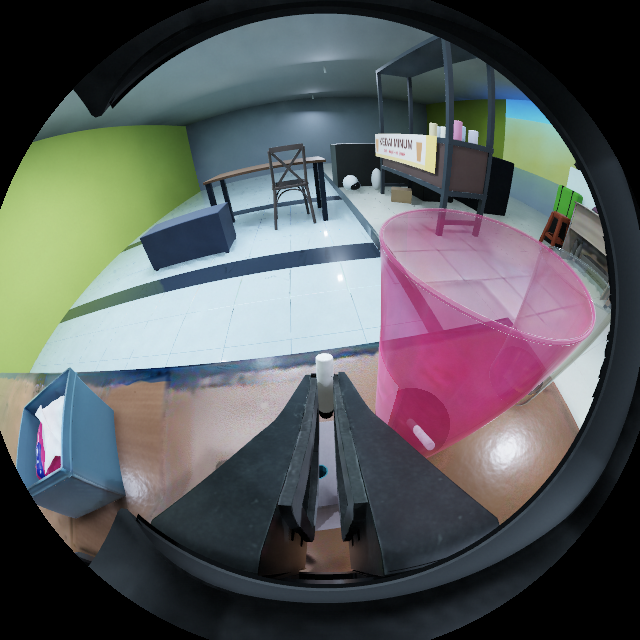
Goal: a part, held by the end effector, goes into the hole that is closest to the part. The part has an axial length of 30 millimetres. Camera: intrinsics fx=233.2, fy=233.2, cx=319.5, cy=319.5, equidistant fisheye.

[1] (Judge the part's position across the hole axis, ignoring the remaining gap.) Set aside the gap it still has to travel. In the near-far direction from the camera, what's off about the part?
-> It's too far from the camera.
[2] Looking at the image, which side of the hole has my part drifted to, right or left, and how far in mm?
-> Right, 4.4 mm
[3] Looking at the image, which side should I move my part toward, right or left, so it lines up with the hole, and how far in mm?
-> Left, 4.4 mm
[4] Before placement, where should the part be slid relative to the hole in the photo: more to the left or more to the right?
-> It should be slid more to the left.
